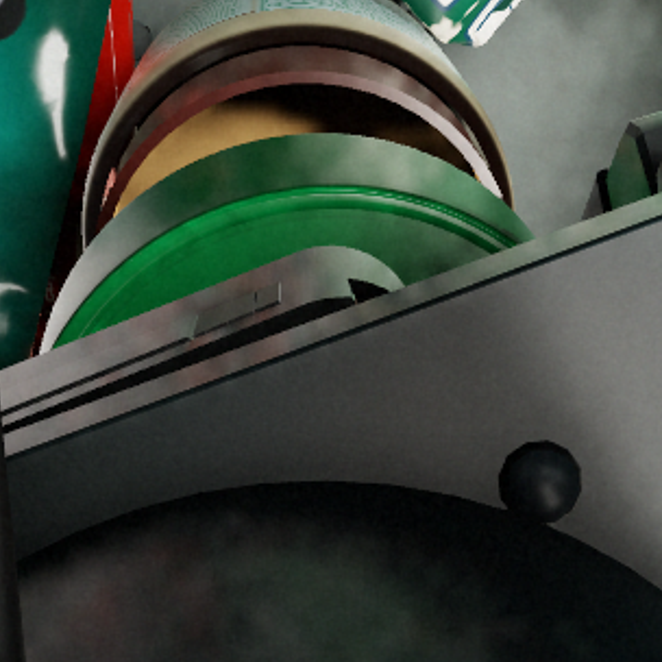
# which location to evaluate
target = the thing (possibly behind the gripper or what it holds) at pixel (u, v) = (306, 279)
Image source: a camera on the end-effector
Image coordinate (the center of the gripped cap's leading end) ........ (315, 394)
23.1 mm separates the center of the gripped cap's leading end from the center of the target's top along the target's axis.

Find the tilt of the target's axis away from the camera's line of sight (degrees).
20

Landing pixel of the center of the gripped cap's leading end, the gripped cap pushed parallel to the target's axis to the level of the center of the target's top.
(309, 325)

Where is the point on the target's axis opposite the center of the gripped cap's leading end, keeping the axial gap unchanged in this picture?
(312, 343)

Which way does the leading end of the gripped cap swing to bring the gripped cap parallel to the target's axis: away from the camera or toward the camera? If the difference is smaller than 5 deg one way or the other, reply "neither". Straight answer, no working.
neither

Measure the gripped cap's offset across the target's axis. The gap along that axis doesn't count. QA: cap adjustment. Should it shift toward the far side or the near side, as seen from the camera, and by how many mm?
Near side, 6.8 mm
